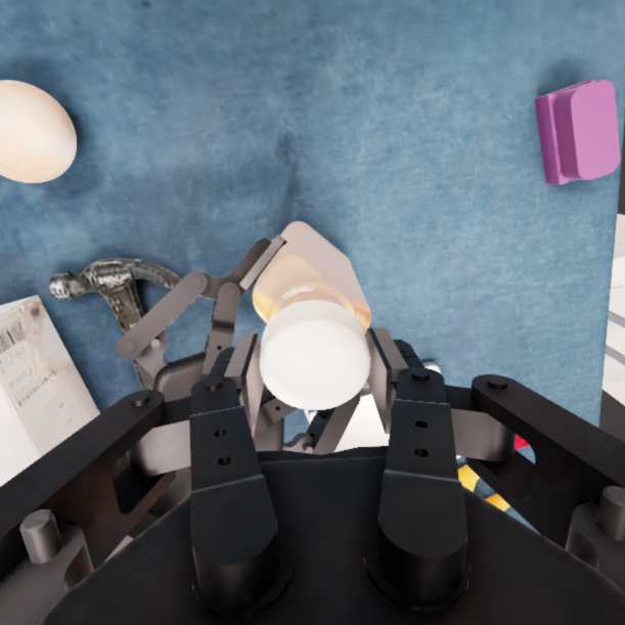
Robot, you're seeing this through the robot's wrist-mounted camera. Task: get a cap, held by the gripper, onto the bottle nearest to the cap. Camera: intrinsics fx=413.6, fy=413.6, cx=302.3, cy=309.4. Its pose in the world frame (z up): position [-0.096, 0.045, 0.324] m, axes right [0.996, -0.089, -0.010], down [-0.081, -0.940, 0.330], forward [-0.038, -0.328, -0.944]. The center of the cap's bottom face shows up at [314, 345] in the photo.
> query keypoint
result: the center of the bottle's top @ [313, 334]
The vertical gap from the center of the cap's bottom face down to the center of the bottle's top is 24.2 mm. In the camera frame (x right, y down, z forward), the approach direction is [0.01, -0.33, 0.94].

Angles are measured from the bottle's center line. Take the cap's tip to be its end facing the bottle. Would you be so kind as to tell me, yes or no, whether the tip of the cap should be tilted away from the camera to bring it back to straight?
Yes

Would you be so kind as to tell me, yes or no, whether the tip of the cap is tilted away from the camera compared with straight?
No

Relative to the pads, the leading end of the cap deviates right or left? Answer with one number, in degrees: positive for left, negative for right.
0

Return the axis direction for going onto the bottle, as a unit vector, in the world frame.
[0.00, 0.00, -1.00]

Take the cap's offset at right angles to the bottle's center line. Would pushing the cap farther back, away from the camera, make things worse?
No

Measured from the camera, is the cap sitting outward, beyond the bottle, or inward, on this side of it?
Inward

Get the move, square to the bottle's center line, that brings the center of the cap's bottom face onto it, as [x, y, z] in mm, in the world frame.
[-0.4, -5.4, 0.0]

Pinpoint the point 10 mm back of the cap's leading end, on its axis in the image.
[314, 360]

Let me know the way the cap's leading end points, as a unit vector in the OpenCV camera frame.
[-0.01, -0.50, 0.87]

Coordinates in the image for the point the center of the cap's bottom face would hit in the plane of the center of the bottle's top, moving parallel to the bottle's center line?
[313, 322]

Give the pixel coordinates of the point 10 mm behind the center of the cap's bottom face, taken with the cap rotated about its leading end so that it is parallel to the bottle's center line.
[314, 356]
